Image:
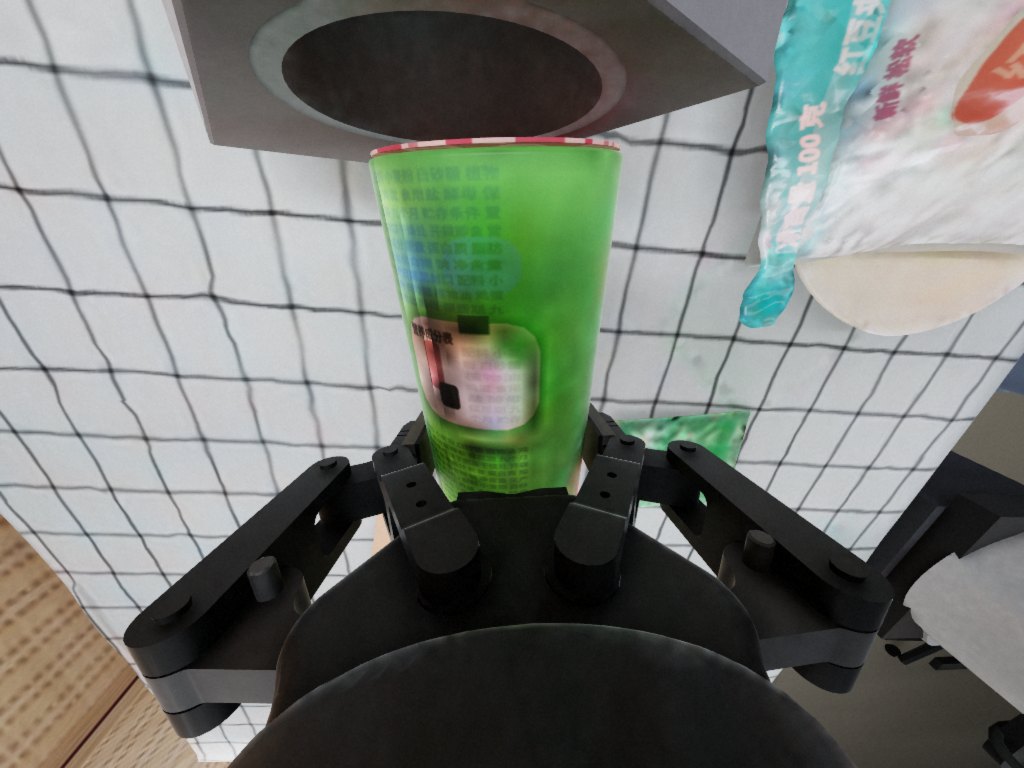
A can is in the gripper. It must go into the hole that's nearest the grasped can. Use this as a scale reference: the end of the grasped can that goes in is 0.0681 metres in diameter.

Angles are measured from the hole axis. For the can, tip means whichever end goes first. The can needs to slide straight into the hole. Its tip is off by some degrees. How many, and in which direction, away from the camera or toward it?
7 degrees, toward the camera.
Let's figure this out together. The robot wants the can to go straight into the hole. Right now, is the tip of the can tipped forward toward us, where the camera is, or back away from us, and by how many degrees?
Forward toward us, 7 degrees.
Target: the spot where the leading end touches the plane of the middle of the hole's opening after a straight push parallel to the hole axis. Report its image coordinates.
[496, 118]
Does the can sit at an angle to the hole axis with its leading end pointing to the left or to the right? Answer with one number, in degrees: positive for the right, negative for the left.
-1
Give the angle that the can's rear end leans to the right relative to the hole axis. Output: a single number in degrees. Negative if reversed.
1
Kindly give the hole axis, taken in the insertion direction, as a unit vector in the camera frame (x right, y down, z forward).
[-0.01, -0.91, -0.42]
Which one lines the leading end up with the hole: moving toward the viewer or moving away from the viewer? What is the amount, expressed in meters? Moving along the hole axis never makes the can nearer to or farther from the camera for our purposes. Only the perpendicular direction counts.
0.0090 m toward
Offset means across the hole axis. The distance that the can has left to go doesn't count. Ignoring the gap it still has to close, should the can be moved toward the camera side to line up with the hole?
Yes
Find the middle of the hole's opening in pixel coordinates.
[453, 104]
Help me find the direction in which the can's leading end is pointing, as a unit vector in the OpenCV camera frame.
[-0.03, -0.85, -0.53]
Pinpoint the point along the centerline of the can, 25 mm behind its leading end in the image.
[501, 249]
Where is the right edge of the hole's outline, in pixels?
[594, 106]
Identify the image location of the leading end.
[497, 152]
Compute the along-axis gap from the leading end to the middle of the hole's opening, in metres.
0.0076
